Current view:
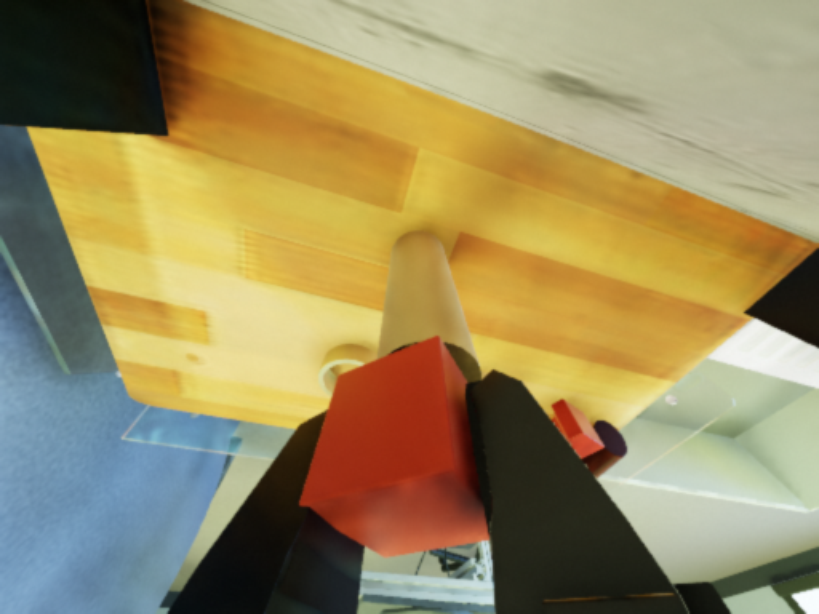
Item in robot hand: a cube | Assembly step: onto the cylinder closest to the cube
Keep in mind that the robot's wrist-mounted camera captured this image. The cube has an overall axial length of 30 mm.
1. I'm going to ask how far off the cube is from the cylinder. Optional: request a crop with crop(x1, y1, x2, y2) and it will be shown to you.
crop(290, 280, 560, 550)
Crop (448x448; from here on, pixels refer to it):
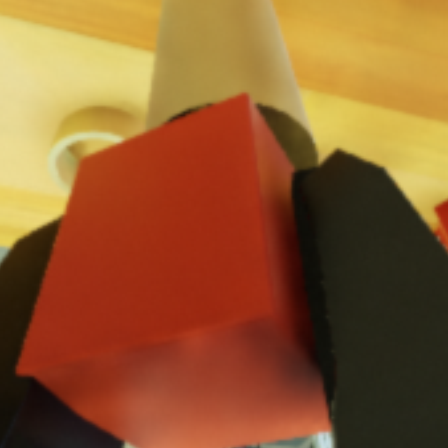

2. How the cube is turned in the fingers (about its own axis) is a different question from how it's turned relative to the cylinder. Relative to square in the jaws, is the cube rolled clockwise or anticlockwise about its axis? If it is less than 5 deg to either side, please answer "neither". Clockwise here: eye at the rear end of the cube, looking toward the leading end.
Anticlockwise

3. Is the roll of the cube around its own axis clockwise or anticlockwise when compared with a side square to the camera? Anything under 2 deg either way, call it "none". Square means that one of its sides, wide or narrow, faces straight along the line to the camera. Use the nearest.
Anticlockwise

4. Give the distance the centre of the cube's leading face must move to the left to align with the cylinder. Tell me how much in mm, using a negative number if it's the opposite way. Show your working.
Leading end at [204, 182], cylinder at [229, 169]
Gap along the axis ≈ 0.5 mm
Pushed straight on, it lands at [204, 180]
Its miss has a component of 25.4 px to the left
Scale that way ≈ 6.05 px/mm
Offset = 25.4 / 6.05 = 4.2 mm
So: -4.2

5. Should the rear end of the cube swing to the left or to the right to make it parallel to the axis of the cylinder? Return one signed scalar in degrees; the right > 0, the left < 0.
1

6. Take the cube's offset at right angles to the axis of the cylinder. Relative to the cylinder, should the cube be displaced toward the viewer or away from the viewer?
Toward the viewer

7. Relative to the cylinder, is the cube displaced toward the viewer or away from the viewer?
Away from the viewer
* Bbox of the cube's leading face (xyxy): [79, 88, 318, 252]
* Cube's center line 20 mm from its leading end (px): [204, 307]
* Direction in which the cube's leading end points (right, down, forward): [0.01, -0.55, 0.84]
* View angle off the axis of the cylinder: 48 deg
